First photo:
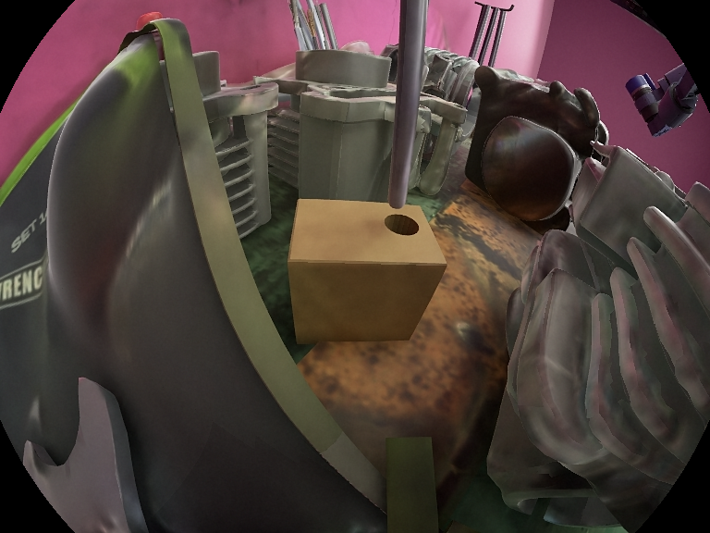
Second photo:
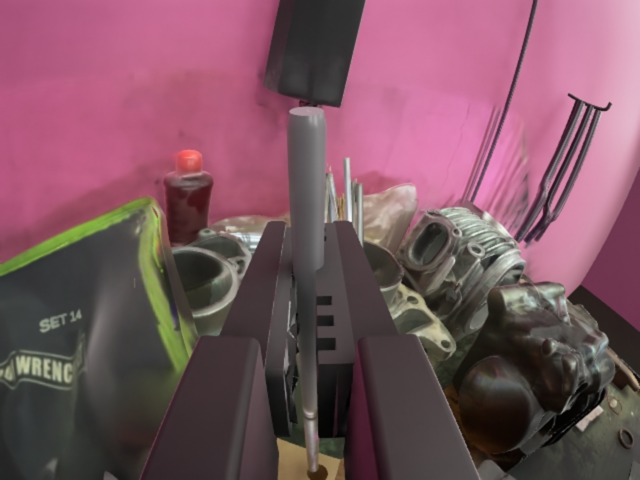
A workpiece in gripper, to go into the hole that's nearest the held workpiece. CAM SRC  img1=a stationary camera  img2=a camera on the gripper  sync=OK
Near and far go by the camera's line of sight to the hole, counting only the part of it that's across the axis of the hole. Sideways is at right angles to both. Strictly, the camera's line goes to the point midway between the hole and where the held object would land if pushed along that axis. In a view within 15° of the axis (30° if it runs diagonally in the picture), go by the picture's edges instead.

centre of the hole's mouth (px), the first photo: (401,224)
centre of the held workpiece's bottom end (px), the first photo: (396,203)
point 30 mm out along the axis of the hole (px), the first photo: (425,130)
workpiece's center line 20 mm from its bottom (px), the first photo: (403,142)
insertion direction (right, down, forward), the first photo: [-0.11, 0.71, 0.70]
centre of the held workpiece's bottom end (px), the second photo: (313,468)
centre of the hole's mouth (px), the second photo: (317,473)
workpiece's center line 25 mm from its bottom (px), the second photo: (312,456)
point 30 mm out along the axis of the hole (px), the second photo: (331,452)
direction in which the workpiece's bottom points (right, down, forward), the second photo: [-0.01, 0.79, 0.62]
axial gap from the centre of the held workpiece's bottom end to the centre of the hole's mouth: 7.9 mm
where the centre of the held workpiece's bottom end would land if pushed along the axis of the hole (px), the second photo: (310,472)
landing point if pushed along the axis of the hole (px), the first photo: (391,225)

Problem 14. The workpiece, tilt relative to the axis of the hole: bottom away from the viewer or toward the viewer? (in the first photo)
away

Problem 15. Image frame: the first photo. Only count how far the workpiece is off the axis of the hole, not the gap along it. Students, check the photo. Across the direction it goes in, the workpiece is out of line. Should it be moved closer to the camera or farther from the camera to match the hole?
Farther
